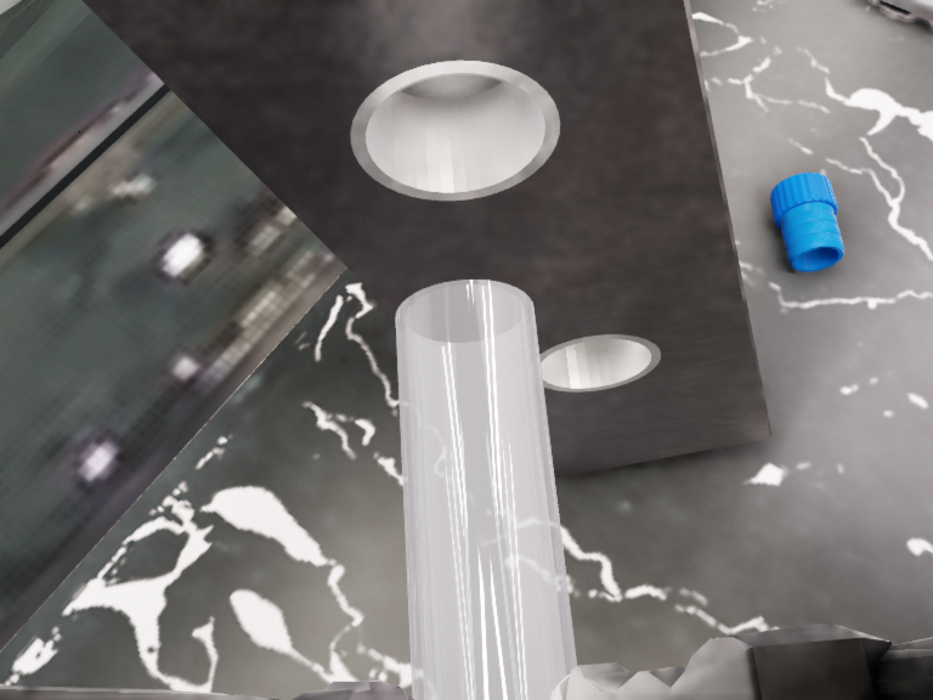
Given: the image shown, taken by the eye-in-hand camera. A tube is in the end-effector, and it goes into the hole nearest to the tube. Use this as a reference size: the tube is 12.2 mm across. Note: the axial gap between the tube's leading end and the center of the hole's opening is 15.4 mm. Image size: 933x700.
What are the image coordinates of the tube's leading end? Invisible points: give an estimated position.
[464, 315]
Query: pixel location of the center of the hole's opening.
[455, 138]
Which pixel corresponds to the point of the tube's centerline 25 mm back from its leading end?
[488, 605]
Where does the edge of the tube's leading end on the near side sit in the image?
[461, 279]
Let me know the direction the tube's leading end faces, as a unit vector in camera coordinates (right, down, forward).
[-0.07, -0.89, 0.45]
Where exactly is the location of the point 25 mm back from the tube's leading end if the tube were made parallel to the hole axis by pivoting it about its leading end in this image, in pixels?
[489, 605]
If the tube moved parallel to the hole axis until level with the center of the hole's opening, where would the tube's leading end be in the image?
[452, 174]
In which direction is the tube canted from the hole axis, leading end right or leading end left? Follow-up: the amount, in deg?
right, 0.1°
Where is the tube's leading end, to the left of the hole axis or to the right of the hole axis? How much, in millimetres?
left, 0.6 mm
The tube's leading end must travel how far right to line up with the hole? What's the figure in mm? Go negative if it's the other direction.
0.6
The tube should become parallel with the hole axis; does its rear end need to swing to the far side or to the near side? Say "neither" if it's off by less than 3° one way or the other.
neither
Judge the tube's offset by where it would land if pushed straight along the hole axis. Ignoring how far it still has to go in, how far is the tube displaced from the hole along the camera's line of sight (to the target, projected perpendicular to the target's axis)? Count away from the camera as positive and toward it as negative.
+5.2 mm
